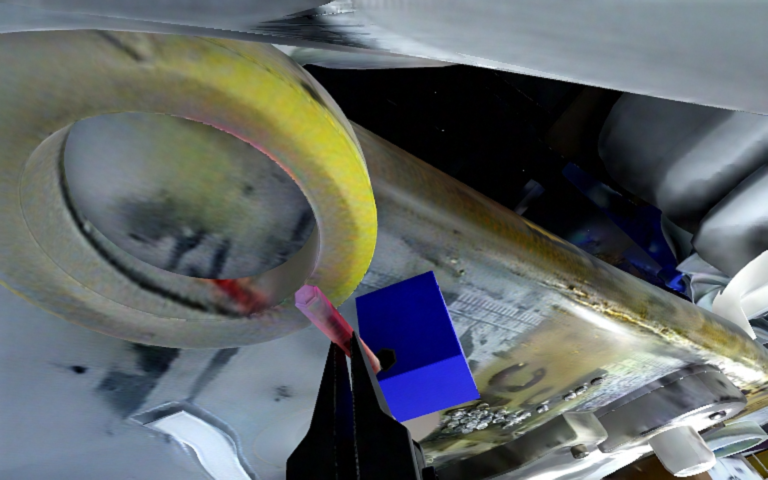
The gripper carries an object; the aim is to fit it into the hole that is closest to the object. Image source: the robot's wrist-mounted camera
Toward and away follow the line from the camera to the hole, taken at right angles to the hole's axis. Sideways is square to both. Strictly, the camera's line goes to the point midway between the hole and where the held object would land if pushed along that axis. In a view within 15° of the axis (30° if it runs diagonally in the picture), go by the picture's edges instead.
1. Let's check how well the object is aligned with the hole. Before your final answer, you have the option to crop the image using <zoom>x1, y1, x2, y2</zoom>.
<zoom>340, 310, 440, 410</zoom>
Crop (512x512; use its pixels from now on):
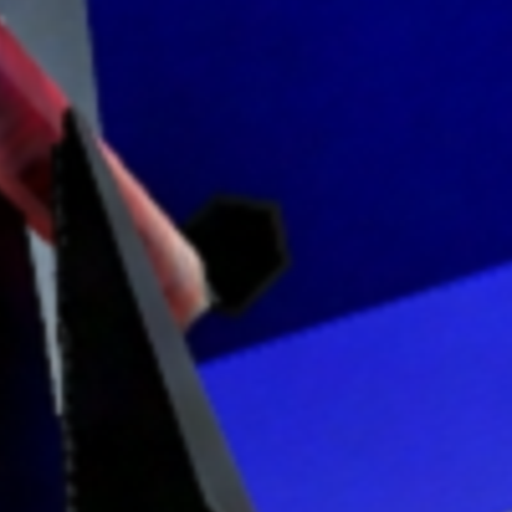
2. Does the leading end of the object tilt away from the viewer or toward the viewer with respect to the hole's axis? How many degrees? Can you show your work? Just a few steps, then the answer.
Leading end at [169, 296]
30 mm back along its center line: [40, 157]
If it were straight, that would be at [4, 97]
The difference has a component of 64.1 px toward the viewer
At about 12.14 px/mm, that's 64.1 / 12.14 = 5.3 mm
Its rear end leans asin(5.3 / 30) = 10° that way, so its leading end points away from the viewer
Final answer: Away, 10°
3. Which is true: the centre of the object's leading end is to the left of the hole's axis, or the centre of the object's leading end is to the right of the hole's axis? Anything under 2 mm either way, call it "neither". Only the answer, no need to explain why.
Left
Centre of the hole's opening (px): [227, 253]
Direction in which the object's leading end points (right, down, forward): [0.25, 0.58, 0.77]
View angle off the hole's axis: 33°
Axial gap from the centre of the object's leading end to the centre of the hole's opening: 2.0 mm
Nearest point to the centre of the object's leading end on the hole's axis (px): [218, 241]
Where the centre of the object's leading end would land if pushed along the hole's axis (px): [179, 307]
